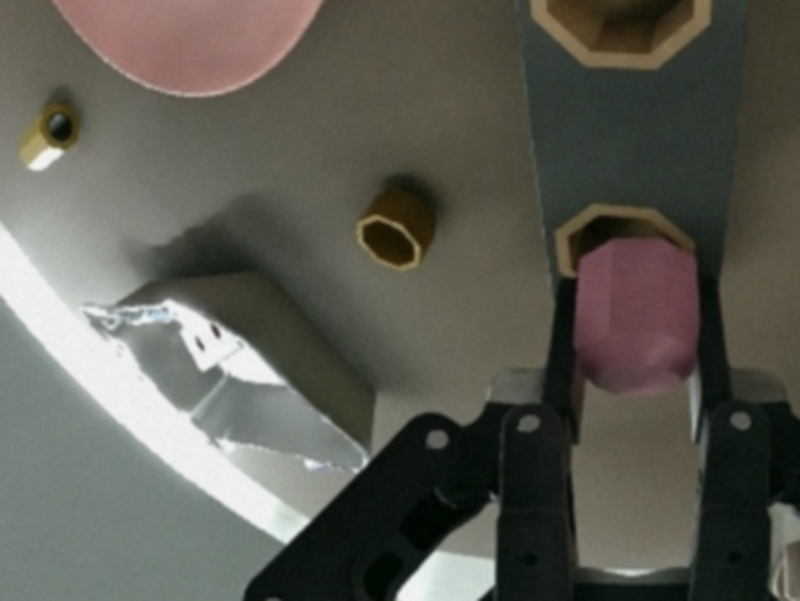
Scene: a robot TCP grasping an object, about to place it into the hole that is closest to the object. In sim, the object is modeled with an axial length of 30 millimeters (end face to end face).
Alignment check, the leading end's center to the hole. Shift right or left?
Left
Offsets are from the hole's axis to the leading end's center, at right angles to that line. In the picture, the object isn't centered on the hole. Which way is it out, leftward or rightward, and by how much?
Rightward, 3.9 mm
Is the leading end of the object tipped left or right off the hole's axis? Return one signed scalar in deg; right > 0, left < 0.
-8
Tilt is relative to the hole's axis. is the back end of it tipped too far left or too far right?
right
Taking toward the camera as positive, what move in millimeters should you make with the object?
-2.5 mm
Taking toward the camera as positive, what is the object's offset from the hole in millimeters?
2.5 mm
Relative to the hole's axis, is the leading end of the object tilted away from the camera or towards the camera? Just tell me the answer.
Towards
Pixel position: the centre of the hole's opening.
x=624, y=258
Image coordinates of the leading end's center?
x=637, y=271
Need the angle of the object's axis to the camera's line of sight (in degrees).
57
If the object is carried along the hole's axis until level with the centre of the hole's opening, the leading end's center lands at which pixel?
x=640, y=254
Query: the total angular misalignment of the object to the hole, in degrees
12
